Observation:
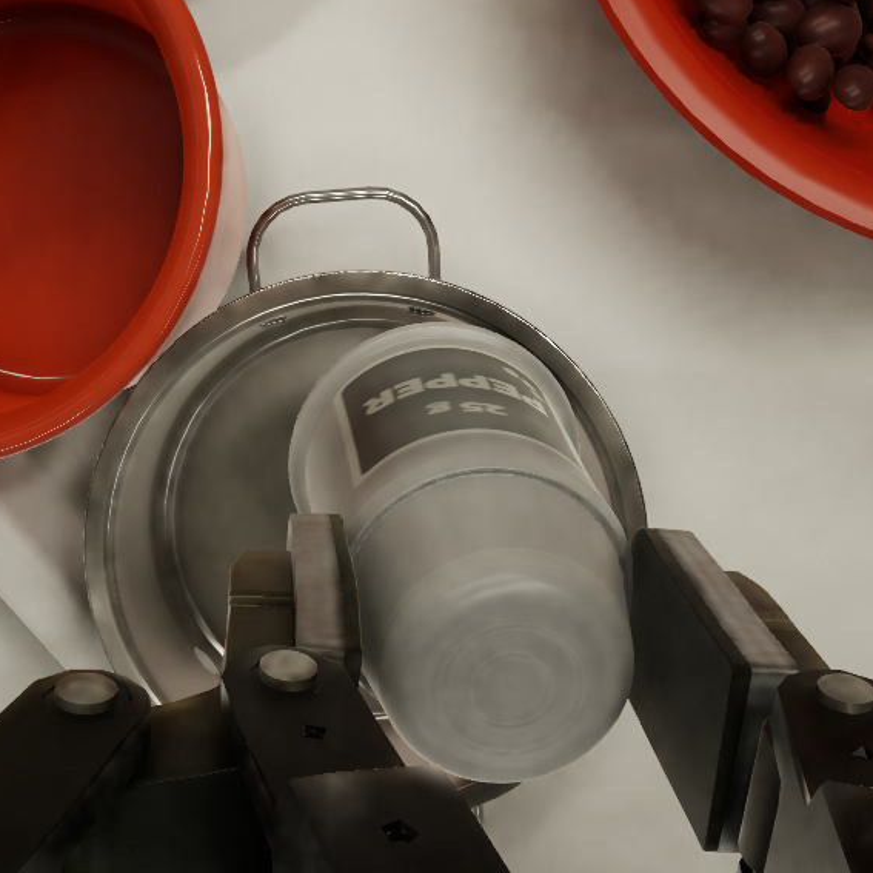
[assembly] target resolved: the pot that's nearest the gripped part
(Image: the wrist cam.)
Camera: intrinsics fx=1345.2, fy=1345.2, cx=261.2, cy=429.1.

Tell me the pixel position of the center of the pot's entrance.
(360, 553)
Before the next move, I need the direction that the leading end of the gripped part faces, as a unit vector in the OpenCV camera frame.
[-0.01, -0.34, 0.94]
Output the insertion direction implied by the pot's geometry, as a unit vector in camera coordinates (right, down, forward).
[0.10, -0.08, 0.99]
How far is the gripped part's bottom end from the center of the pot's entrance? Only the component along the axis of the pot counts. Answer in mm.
Hard to tell from nearly end-on: roughly 12 to 36 mm. A side view would settle it.
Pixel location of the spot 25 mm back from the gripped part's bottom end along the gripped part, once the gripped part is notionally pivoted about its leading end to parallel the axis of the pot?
(436, 477)
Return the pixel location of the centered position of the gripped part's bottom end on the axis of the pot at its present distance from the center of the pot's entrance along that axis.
(357, 570)
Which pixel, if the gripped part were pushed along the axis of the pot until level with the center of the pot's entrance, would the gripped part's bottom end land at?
(430, 449)
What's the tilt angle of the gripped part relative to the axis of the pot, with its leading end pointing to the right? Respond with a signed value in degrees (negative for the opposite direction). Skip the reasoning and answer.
-6
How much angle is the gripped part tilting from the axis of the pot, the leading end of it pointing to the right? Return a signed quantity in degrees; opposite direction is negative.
-6
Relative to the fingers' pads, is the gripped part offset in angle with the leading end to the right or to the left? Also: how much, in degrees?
0 deg
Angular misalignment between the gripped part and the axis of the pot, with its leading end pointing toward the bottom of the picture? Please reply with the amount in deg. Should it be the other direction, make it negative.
-15
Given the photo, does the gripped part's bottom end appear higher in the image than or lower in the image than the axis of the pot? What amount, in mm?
18.4 mm higher
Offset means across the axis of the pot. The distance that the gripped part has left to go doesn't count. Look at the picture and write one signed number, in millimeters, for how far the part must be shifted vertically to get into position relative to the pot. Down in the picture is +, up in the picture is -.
+18.4 mm
